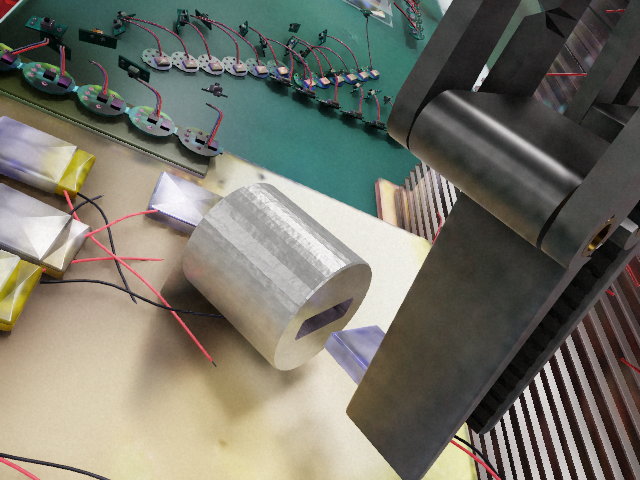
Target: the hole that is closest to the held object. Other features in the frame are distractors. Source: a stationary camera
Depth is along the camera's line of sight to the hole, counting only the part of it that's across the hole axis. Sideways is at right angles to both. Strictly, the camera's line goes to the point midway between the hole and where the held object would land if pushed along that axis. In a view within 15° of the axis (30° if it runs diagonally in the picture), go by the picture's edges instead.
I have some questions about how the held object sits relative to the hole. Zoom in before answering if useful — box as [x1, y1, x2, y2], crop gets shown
[230, 190, 520, 480]
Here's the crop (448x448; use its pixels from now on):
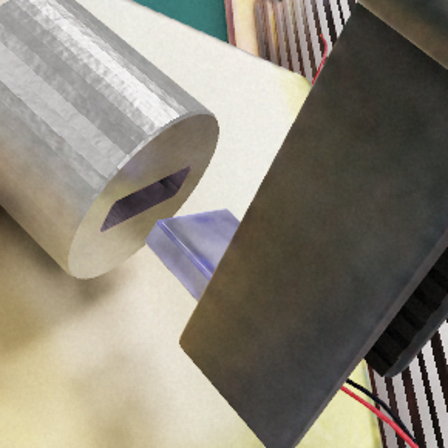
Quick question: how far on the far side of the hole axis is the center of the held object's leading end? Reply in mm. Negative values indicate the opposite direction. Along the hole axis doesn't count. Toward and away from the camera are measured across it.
-1
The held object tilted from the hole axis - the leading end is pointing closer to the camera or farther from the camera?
Farther
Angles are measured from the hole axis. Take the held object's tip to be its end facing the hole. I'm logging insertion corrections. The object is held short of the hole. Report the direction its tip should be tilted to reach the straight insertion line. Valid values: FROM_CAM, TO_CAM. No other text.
TO_CAM
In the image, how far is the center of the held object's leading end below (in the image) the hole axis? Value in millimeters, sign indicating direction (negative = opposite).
-1
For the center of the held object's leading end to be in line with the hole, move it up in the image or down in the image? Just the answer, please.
Down
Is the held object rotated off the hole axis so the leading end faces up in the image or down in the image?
Up
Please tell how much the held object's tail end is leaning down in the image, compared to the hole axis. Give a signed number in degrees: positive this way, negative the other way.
4
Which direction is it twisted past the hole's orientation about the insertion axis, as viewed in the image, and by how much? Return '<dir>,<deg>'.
clockwise,11
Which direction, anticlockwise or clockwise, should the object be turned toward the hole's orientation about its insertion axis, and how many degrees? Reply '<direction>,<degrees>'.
anticlockwise,11
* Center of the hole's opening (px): (147, 198)
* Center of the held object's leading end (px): (185, 222)
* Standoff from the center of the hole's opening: 8 mm
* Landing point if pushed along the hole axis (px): (150, 191)
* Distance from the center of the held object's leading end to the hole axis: 2 mm
